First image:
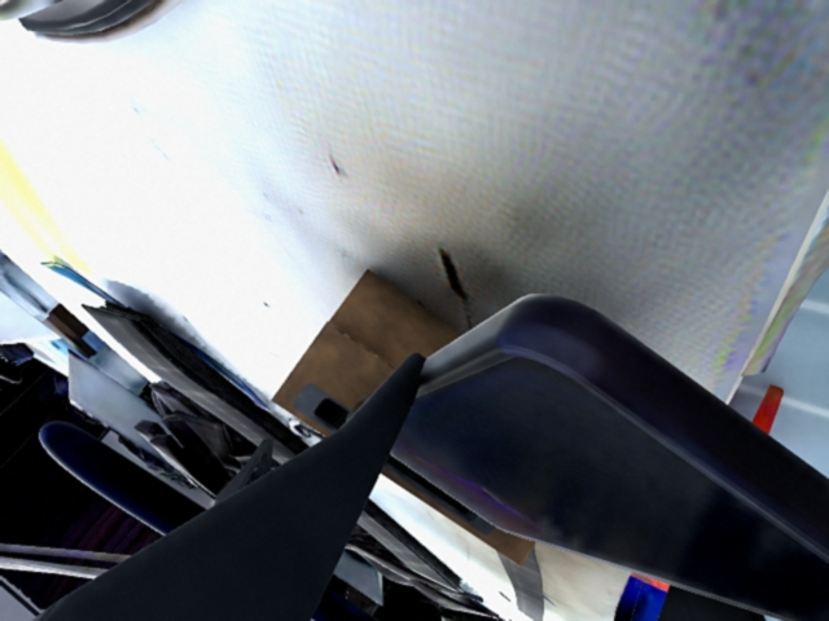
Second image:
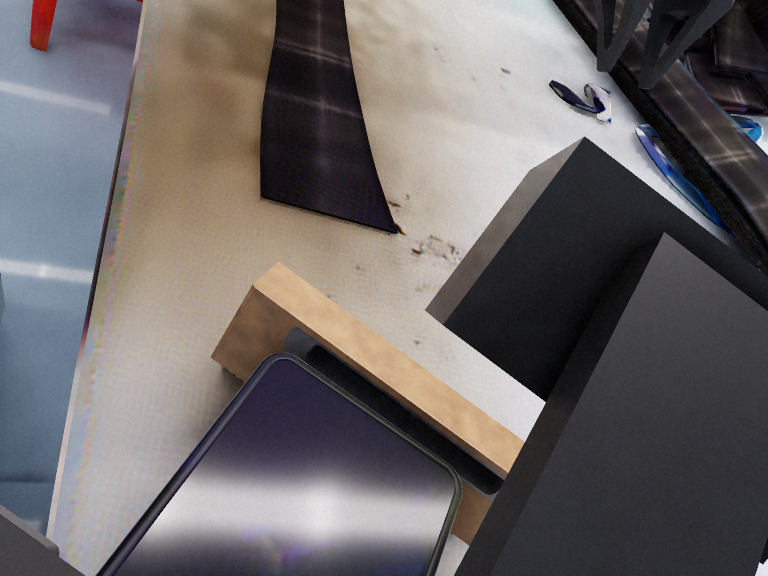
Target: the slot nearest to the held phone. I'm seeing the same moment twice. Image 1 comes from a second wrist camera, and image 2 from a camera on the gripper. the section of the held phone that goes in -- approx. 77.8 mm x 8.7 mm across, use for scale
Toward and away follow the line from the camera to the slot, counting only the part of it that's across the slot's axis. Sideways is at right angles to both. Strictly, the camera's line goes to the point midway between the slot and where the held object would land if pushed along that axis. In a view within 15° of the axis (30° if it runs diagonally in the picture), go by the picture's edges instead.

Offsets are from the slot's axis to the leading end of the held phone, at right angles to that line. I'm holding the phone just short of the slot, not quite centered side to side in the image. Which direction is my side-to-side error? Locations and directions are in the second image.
Leftward.

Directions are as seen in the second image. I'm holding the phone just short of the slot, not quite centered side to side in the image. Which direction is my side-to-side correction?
Rightward.

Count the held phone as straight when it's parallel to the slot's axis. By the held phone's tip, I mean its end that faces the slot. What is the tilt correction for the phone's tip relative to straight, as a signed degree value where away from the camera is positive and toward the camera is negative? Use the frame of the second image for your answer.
+13°

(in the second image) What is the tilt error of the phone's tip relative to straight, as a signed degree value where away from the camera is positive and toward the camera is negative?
-13°
